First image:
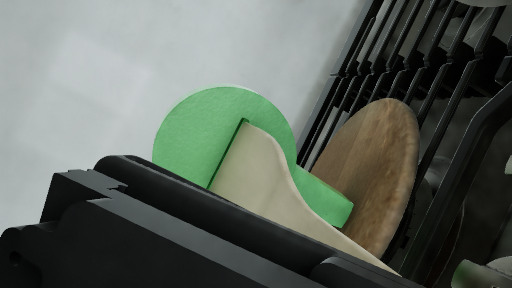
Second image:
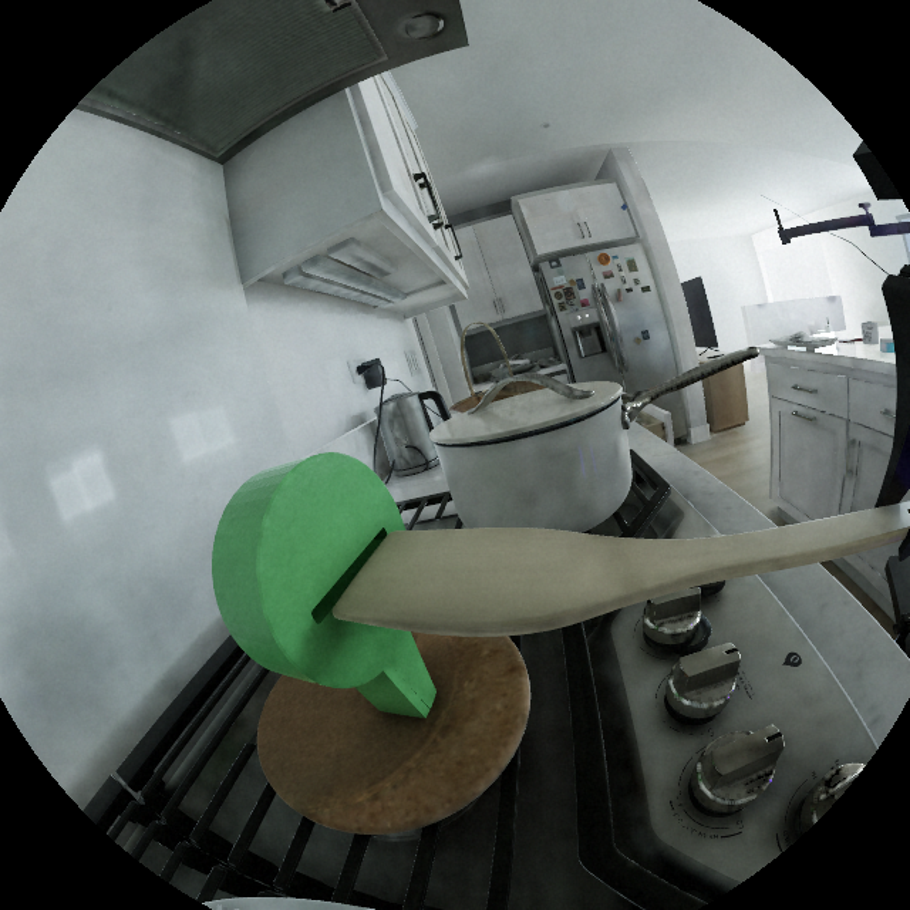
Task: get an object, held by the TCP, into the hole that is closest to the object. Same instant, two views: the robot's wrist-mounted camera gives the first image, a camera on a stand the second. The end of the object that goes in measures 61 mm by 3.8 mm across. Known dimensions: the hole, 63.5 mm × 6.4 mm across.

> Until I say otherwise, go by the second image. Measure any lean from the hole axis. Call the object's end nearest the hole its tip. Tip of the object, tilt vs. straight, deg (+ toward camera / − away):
8°
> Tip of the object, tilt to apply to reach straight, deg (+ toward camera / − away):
-8°
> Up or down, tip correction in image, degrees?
Down 6°
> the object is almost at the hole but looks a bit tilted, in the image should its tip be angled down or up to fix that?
its tip should be angled down.
